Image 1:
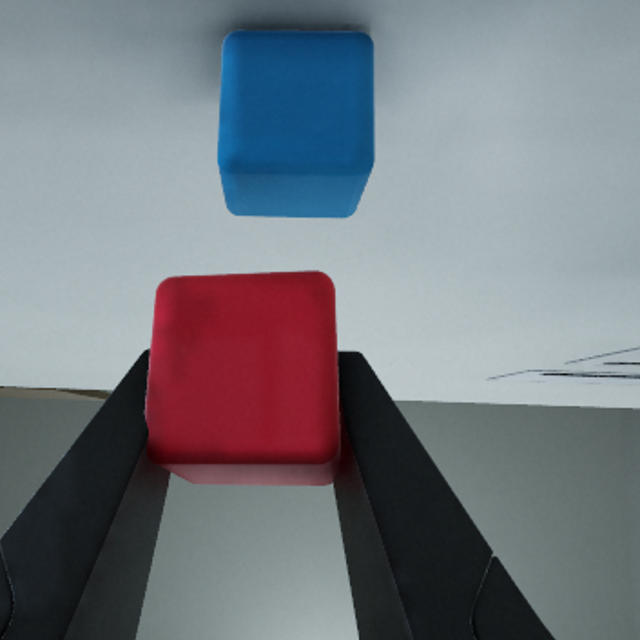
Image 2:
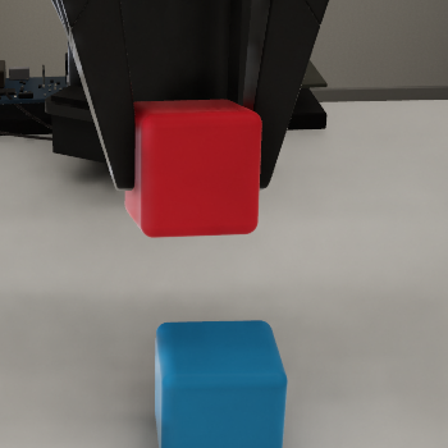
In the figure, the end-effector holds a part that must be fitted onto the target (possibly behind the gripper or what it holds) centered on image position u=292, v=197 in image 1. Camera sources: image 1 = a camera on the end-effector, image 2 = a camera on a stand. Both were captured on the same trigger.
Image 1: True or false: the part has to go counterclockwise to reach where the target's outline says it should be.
False.
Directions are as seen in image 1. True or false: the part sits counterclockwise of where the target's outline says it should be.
True.
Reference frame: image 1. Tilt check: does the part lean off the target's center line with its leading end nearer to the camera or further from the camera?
further
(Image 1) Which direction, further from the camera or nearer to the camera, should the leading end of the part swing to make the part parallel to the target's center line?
nearer
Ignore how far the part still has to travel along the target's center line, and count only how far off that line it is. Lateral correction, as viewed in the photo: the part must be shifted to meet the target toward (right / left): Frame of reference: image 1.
Right
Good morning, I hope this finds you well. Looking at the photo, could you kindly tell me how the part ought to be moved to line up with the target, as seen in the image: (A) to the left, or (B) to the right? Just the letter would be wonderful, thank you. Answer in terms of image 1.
B
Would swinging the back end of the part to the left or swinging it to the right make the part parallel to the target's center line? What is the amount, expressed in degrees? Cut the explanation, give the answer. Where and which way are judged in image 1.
1° left
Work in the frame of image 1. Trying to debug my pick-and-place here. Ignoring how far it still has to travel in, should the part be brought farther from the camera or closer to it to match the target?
Farther
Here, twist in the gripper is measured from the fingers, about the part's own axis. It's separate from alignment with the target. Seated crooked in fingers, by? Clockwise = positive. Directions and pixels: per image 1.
-7°
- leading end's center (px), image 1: [254, 304]
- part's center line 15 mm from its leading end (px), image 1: [252, 398]
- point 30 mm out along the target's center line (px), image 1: [289, 360]
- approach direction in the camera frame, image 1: [0.03, -0.98, 0.18]
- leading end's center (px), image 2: [188, 225]
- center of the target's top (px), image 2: [219, 345]
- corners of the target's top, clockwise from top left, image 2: [157, 318], [269, 316], [287, 374], [165, 377]
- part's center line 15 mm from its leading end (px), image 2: [190, 157]
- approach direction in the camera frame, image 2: [0.04, 0.89, 0.46]
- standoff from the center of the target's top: 23 mm
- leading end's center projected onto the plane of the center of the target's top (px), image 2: [186, 315]
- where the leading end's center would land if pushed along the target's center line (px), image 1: [259, 166]
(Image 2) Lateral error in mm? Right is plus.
-7 mm
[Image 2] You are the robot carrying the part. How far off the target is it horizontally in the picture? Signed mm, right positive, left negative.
-7 mm
